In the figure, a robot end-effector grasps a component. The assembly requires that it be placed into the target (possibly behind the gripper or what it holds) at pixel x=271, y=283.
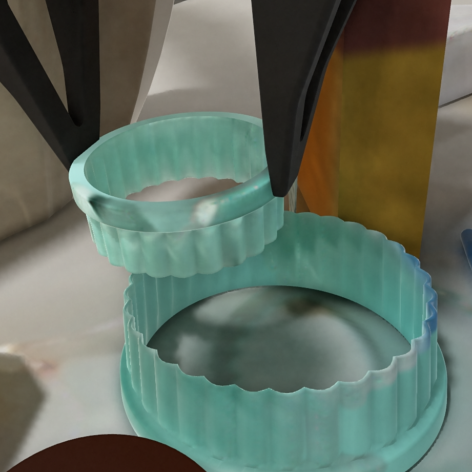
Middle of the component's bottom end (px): [186, 220]
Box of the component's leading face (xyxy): [92, 176, 284, 279]
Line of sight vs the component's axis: 59 deg
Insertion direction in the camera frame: [0.14, 0.85, 0.51]
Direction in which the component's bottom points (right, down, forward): [0.14, 0.84, 0.52]
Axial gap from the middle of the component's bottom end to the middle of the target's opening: 1.6 mm
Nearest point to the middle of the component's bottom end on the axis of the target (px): [271, 279]
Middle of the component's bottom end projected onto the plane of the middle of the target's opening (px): [187, 224]

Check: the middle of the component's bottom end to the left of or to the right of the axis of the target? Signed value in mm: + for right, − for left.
-23.2

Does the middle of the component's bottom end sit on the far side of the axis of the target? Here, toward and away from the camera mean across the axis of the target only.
Yes

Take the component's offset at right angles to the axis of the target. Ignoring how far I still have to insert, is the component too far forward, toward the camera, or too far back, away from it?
It's too far back.
